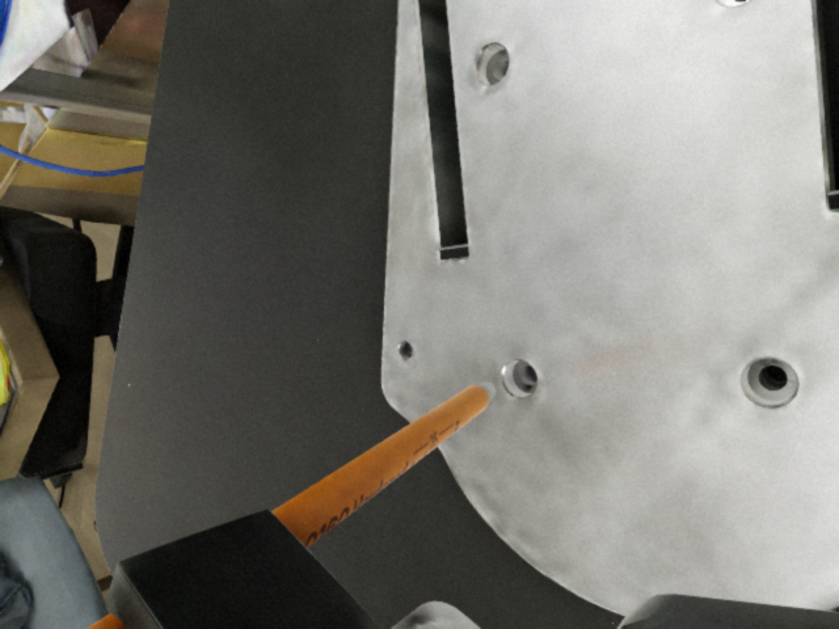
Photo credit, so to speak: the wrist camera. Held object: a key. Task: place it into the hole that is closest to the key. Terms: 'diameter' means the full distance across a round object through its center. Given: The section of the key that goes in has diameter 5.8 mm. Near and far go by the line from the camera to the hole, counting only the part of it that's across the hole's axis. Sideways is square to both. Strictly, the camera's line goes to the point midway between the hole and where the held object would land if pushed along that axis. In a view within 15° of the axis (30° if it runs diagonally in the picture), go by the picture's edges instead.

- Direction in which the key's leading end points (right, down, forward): [0.41, -0.11, 0.90]
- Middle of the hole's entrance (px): (519, 379)
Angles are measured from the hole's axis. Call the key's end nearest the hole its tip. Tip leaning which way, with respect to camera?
Away from the camera.
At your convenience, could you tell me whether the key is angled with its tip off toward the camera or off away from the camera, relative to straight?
Away
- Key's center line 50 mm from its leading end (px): (418, 439)
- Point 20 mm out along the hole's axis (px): (487, 390)
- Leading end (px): (488, 389)
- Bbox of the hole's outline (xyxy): [502, 360, 536, 397]
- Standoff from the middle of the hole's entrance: 0.0191 m
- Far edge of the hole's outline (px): (504, 384)
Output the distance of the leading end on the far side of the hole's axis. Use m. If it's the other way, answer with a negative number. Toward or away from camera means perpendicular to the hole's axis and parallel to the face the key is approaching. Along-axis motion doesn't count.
-0.0001
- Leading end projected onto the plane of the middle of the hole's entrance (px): (519, 378)
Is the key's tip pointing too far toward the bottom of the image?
No
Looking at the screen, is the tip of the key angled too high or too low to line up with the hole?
Too high
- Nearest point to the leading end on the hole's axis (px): (488, 390)
